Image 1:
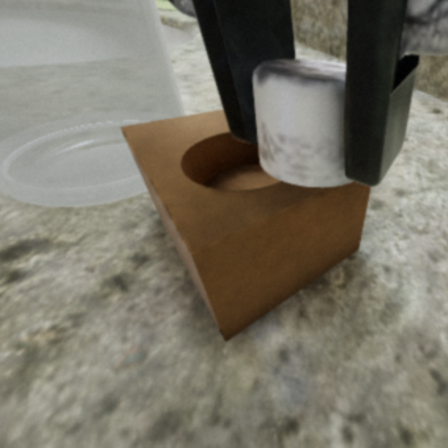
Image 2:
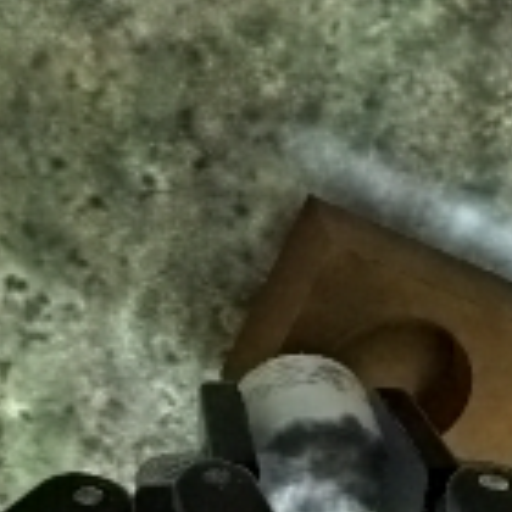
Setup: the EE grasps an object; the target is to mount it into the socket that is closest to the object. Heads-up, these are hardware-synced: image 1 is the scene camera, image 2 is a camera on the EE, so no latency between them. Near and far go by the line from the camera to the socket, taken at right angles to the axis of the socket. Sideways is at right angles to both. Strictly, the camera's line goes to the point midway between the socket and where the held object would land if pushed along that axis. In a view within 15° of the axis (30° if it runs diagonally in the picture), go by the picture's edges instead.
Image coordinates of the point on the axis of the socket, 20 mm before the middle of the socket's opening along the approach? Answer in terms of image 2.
[416, 438]
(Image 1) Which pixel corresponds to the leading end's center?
[316, 157]
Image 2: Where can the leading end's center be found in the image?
[296, 416]
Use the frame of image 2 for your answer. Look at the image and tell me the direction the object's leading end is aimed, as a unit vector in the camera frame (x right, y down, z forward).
[-0.01, -0.49, 0.87]
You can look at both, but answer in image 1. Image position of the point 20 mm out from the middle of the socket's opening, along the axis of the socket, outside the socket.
[235, 81]
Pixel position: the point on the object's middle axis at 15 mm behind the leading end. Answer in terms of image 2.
[308, 460]
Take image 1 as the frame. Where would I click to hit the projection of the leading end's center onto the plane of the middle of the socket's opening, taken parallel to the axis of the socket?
[316, 169]
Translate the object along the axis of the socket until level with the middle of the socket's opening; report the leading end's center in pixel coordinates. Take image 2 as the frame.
[294, 407]
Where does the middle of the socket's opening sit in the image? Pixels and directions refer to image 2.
[393, 388]
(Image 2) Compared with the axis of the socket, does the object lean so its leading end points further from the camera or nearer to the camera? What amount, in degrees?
nearer, 5°
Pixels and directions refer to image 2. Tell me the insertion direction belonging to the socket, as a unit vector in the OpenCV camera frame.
[0.03, -0.43, 0.90]
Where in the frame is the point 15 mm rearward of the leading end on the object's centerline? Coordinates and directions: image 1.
[318, 100]
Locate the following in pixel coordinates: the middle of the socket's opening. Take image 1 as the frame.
[246, 155]
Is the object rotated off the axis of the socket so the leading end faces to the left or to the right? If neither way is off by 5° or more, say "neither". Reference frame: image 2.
neither
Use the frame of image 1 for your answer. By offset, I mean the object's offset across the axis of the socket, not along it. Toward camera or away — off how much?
8.3 mm toward the camera.
